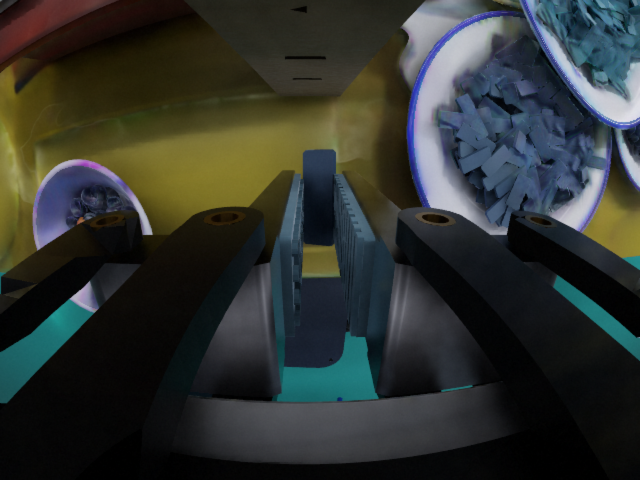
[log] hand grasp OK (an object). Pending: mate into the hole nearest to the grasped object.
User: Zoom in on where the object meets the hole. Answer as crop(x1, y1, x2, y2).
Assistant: crop(170, 20, 460, 310)
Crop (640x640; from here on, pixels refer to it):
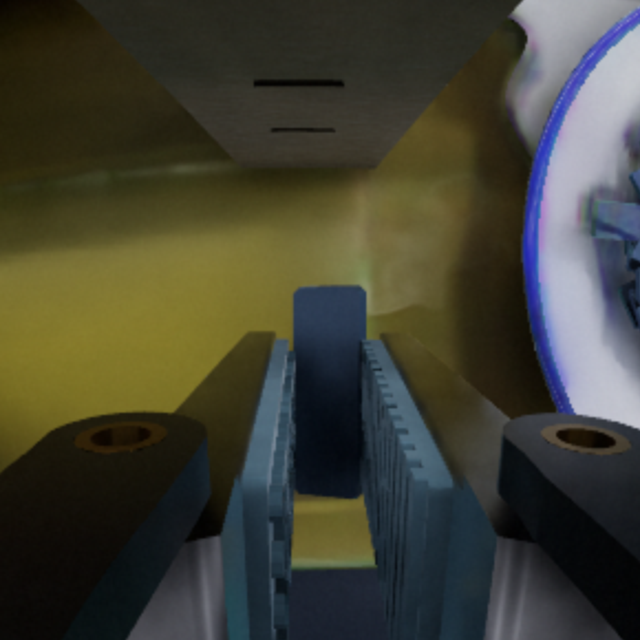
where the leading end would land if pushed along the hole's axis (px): [331, 83]
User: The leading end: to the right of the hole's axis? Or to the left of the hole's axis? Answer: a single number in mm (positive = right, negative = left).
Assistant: 5.0
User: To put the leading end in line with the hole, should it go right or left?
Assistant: left
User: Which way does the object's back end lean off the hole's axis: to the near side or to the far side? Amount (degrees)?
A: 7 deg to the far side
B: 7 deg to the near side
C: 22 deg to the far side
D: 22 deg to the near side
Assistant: B
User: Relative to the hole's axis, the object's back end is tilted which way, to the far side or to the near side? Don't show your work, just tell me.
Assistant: near side
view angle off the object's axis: 86 deg
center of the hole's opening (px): [298, 83]
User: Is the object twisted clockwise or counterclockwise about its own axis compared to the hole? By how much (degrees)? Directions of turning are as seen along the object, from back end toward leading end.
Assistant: counterclockwise, 23 deg
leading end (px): [328, 285]
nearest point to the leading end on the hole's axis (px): [296, 284]
